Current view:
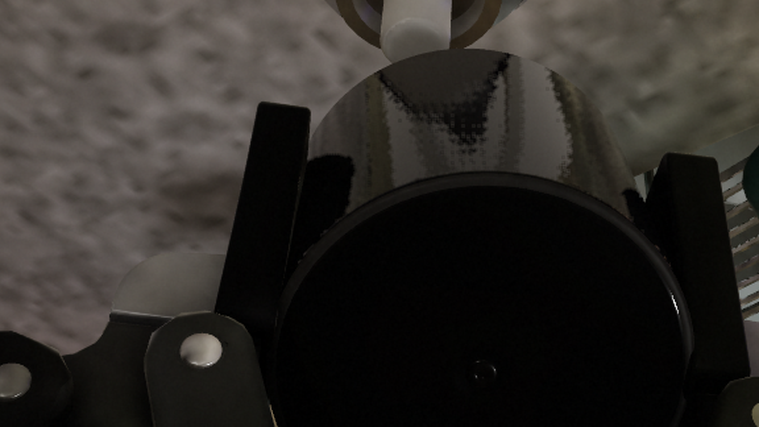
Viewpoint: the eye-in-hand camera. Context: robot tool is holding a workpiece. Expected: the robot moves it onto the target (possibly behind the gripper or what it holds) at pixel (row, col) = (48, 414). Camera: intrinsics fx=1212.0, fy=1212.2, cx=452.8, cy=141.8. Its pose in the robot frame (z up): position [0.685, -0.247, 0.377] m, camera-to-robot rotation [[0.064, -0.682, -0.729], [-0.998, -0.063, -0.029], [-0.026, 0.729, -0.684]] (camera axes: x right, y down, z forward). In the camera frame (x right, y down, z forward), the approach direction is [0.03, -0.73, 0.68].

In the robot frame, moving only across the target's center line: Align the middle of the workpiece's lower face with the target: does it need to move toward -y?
No
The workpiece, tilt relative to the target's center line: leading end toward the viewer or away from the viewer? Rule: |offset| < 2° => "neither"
Away
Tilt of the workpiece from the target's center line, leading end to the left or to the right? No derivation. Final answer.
Left
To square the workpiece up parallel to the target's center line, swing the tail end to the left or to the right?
Left
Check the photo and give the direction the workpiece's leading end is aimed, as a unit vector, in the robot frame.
[-0.44, 0.03, -0.90]
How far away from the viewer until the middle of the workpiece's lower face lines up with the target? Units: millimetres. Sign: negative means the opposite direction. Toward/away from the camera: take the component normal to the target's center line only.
-3.4
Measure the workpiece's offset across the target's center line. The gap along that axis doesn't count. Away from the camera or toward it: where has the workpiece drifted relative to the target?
Away from it
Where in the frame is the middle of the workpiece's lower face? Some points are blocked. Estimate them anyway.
[463, 209]
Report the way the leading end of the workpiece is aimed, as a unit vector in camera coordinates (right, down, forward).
[-0.04, -0.36, 0.93]
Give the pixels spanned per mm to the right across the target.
5.9
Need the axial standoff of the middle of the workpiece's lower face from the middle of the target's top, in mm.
32.4
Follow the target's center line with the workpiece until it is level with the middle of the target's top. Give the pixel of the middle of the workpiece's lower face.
[467, 65]
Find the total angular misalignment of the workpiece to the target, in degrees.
26
